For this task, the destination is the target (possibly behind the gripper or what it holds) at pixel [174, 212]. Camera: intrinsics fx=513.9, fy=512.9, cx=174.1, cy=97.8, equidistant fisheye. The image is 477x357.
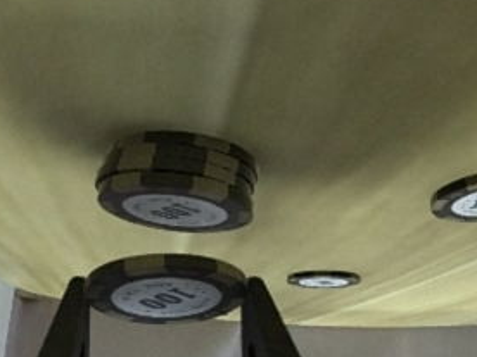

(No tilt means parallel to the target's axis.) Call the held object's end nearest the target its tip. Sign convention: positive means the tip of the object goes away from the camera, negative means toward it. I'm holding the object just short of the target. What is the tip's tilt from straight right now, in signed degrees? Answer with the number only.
15
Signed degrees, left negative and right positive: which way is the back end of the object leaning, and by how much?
+7°
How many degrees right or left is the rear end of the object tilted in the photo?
7° right.
